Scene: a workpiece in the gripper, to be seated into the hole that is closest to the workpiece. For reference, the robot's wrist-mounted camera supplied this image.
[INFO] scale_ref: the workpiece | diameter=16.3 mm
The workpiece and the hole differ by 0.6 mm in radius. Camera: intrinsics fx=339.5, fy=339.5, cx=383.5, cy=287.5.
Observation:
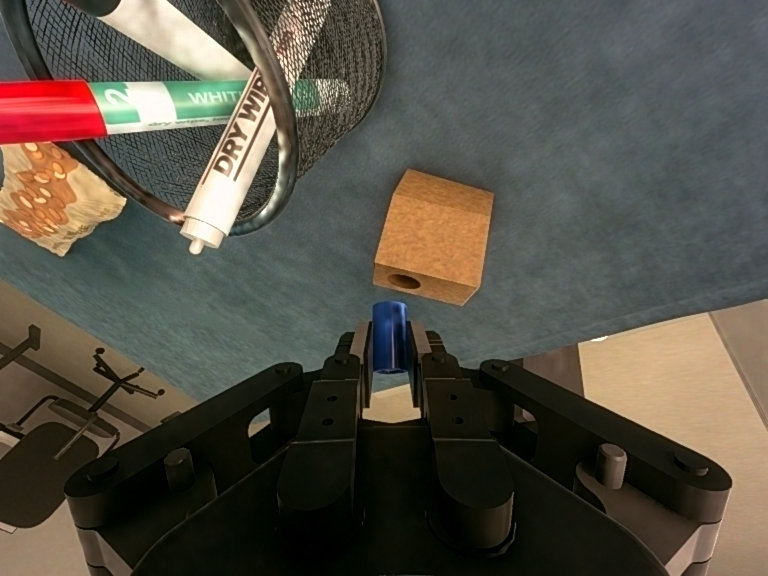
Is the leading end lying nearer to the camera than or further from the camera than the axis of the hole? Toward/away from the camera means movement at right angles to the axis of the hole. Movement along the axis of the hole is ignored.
nearer

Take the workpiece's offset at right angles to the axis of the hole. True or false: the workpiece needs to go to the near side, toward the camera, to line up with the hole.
False
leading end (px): [389, 306]
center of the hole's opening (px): [403, 281]
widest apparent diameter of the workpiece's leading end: 34 px
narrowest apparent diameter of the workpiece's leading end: 11 px
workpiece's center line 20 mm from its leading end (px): [390, 348]
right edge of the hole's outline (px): [420, 286]
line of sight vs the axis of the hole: 68.1°
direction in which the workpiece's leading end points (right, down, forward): [-0.02, -0.93, 0.36]
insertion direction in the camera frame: [0.24, -0.91, 0.34]
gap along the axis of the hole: 16 mm
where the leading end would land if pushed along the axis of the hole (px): [396, 275]
